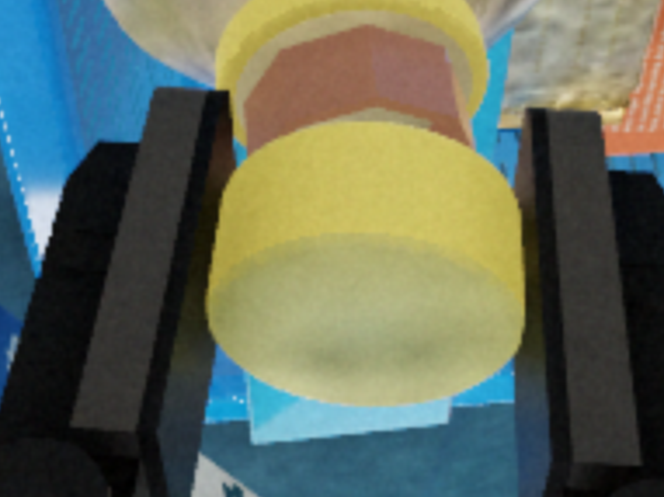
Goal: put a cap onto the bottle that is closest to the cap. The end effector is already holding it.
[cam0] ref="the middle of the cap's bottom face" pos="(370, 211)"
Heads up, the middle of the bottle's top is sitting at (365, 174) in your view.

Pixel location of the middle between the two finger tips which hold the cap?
(371, 208)
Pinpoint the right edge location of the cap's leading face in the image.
(519, 208)
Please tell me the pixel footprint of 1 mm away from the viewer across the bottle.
5.9
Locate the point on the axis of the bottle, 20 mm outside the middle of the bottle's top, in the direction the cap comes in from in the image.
(389, 346)
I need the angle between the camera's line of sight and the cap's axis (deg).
54°
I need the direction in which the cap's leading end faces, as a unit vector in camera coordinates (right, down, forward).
[0.05, -0.70, 0.71]
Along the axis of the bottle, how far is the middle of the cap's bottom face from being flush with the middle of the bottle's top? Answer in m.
0.0064 m
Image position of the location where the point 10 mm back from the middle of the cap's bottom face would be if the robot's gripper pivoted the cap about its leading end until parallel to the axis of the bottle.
(382, 298)
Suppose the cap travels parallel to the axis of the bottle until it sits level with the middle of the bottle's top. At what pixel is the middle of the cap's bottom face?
(363, 160)
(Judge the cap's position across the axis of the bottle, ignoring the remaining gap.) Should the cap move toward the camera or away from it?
away
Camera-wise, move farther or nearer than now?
Farther
